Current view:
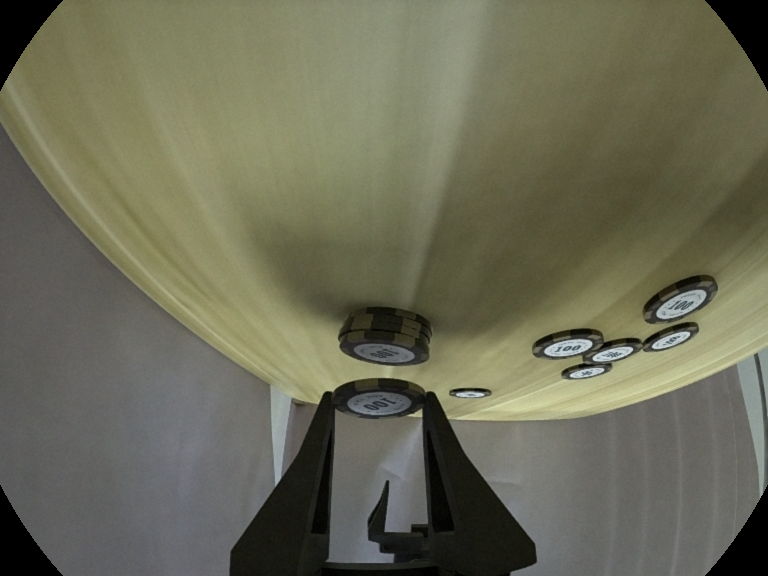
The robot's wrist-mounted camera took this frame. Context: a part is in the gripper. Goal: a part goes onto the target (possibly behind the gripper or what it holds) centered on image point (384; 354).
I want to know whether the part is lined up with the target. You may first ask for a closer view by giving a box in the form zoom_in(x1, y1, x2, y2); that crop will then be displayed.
zoom_in(290, 280, 460, 450)
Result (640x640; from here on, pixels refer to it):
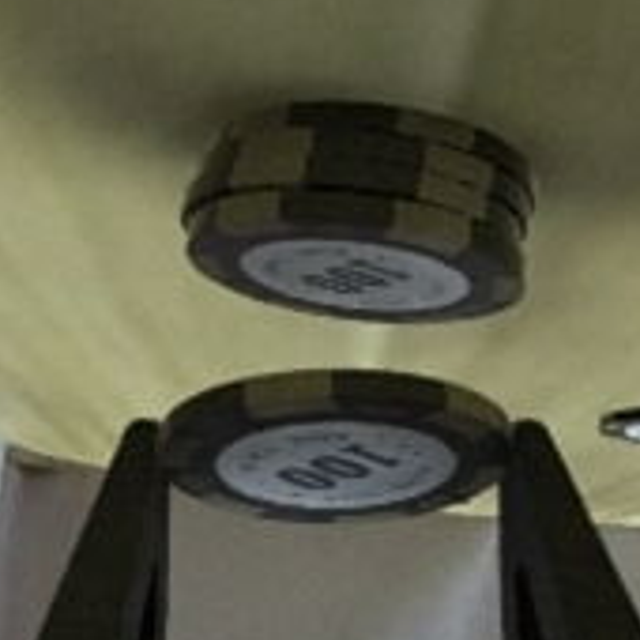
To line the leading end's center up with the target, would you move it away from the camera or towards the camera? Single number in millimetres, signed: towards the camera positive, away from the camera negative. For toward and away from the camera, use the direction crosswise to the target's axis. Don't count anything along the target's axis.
1.7
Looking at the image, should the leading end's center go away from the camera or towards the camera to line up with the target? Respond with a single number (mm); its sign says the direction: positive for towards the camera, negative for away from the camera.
1.7
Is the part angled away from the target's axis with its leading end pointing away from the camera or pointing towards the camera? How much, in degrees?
Away, 15°
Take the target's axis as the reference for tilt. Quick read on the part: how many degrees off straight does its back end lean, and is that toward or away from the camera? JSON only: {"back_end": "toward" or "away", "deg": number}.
{"back_end": "toward", "deg": 15}
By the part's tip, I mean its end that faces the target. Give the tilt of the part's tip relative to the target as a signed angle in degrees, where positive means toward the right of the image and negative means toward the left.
-7°
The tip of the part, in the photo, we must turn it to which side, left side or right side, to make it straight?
right
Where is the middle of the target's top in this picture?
[354, 279]
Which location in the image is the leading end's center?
[335, 443]
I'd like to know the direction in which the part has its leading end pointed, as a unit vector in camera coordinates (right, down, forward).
[-0.02, -0.72, 0.69]
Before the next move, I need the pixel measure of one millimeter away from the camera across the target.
2.4
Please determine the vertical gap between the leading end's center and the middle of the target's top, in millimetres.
19.4 mm
